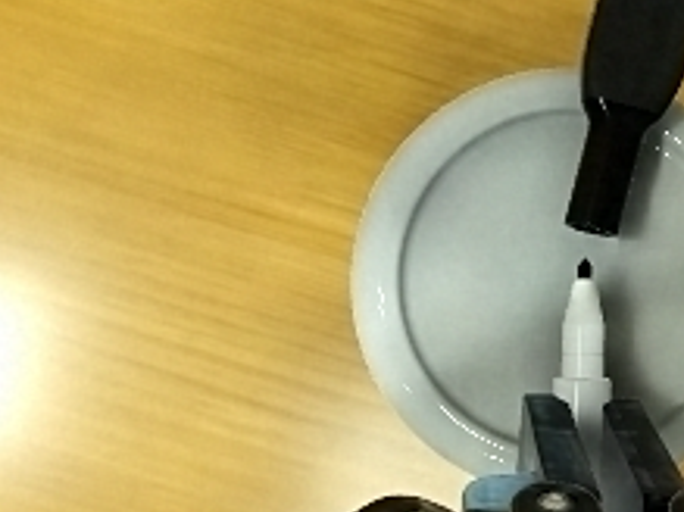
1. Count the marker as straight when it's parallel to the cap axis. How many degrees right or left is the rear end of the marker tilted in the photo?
13° right.
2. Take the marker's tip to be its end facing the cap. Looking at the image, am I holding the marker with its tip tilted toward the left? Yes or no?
Yes
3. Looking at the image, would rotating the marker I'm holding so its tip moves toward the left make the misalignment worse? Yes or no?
Yes
